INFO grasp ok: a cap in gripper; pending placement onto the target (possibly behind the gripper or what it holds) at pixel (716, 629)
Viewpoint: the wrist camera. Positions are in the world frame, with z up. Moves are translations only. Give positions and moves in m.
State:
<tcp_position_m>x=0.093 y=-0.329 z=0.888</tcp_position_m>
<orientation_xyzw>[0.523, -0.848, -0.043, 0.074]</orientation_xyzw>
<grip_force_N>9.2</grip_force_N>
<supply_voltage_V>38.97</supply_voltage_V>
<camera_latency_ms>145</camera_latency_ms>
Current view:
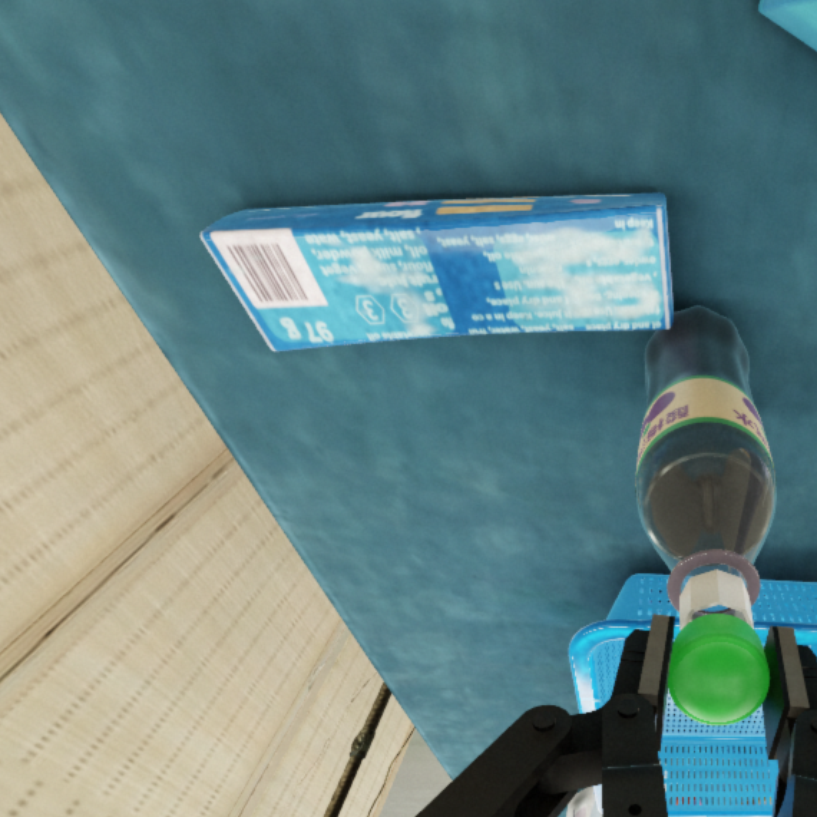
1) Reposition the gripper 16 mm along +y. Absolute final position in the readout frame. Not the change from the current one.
x=0.093 y=-0.313 z=0.888
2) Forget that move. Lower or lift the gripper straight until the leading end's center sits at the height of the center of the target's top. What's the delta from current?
x=0.000 y=0.000 z=-0.011
